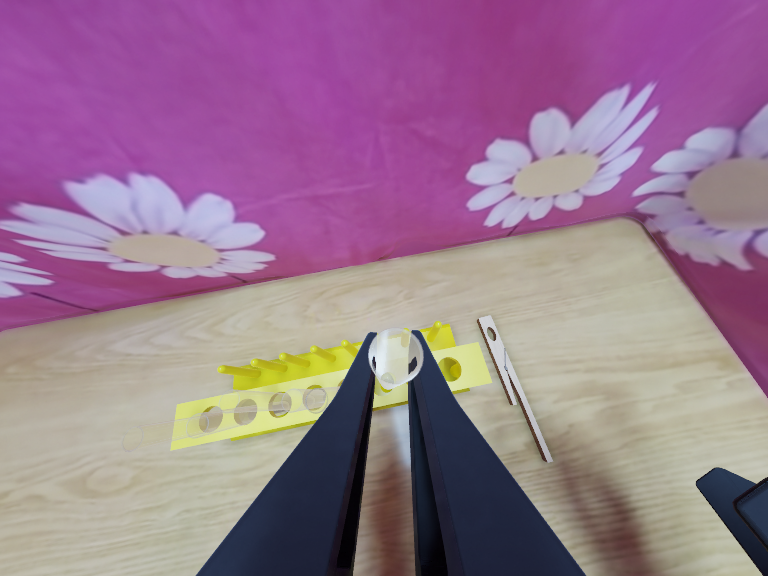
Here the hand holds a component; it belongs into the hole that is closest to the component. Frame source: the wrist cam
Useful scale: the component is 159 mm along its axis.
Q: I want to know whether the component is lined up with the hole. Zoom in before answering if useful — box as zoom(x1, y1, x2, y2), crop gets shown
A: zoom(340, 330, 440, 430)
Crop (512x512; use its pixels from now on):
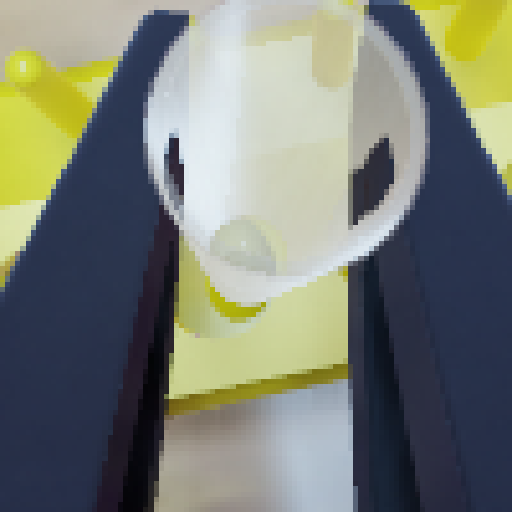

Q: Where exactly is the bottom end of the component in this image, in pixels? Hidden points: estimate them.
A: (246, 261)

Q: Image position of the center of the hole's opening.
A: (216, 272)

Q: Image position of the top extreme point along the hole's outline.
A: (216, 207)

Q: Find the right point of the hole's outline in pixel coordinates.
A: (277, 272)

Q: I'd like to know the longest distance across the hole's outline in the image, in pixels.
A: 131 px

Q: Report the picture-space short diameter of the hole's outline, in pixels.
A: 120 px

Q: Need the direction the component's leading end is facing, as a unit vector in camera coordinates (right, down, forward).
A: [0.00, 0.39, 0.92]

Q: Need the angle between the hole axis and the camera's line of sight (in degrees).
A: 5 degrees

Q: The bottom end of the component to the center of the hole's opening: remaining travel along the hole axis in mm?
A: Can't tell exactly from nearly end-on: probably 1 to 27 mm. A look from the side would help.

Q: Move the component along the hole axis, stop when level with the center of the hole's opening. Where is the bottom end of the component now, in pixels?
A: (252, 267)

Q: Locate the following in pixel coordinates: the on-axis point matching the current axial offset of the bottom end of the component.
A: (206, 266)

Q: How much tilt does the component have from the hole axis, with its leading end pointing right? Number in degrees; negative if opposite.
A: -3

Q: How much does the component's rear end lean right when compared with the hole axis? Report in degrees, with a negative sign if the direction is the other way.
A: +3
